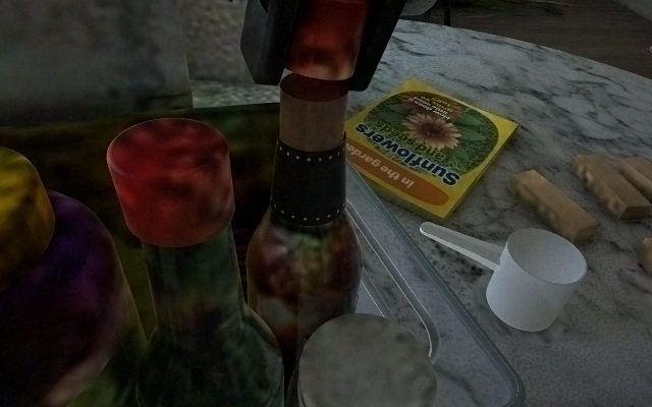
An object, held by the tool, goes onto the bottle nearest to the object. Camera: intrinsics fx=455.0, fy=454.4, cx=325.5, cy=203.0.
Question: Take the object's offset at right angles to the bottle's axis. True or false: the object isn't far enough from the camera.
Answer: False

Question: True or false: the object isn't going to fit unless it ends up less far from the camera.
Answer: True

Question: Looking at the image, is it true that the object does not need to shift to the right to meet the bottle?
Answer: No

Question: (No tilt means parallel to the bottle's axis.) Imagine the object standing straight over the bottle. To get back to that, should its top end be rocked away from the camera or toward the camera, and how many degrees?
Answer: Toward the camera, 5 degrees.

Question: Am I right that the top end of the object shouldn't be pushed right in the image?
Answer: Yes

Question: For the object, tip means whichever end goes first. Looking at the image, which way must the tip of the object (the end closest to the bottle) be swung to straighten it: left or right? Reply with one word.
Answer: right

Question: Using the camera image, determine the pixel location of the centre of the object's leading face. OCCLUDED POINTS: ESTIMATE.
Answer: (312, 63)

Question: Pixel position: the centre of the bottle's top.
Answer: (314, 85)

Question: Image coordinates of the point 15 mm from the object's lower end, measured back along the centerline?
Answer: (323, 11)

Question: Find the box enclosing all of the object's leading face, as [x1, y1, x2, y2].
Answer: [270, 47, 353, 80]

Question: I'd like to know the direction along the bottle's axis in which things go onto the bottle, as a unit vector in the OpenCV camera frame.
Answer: [-0.07, 0.76, 0.65]

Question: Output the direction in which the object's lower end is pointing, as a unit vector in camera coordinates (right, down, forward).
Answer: [-0.22, 0.80, 0.56]

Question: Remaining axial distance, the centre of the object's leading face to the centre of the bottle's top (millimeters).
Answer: 5.6 mm

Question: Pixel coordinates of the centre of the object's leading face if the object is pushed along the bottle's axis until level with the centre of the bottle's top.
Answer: (311, 80)

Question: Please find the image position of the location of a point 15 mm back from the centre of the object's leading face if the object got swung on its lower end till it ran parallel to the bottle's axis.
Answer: (315, 12)

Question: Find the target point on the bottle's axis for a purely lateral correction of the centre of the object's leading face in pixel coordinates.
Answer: (315, 67)

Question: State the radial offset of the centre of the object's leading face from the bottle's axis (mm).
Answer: 3.2 mm
